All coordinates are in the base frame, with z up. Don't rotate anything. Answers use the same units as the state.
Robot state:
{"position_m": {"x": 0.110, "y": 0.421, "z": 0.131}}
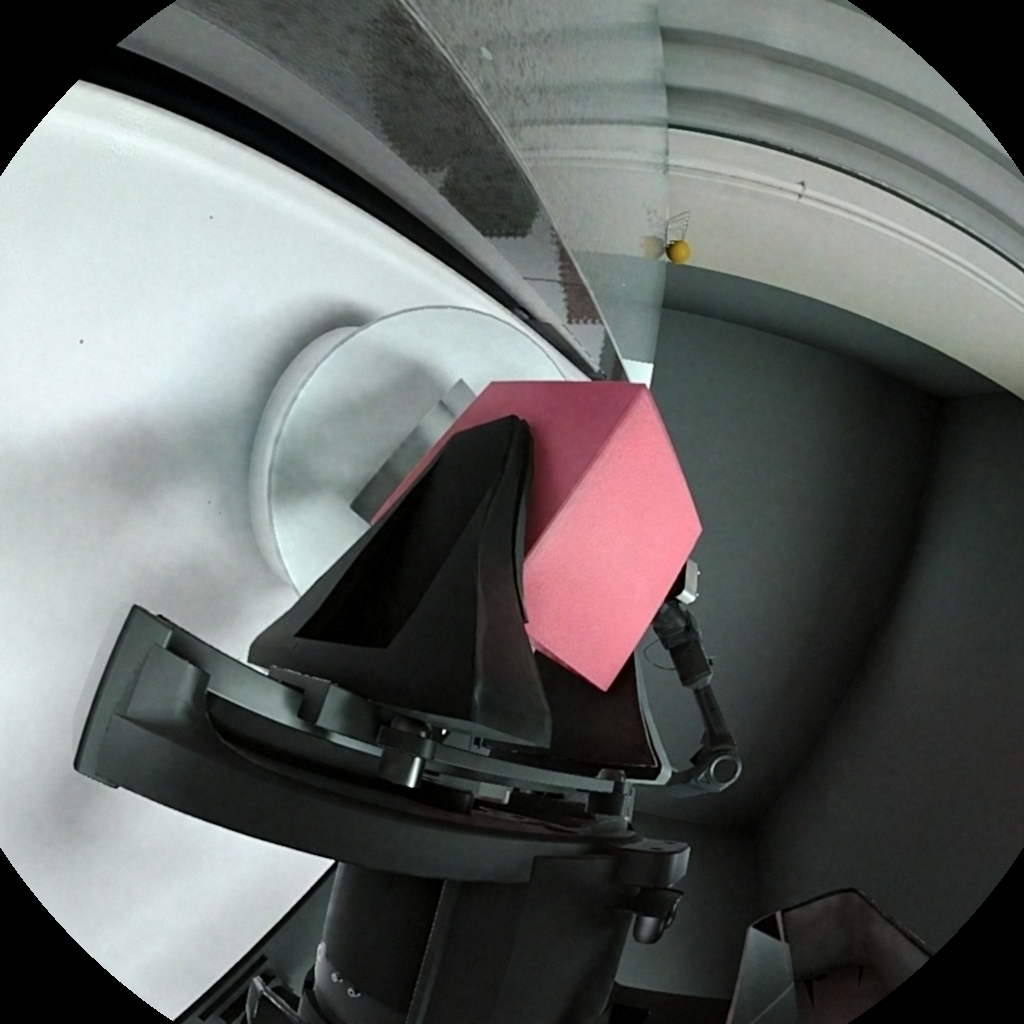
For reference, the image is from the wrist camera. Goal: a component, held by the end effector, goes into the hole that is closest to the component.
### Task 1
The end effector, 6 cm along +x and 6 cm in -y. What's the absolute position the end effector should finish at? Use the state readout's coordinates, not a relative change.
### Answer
{"x": 0.170, "y": 0.361, "z": 0.131}
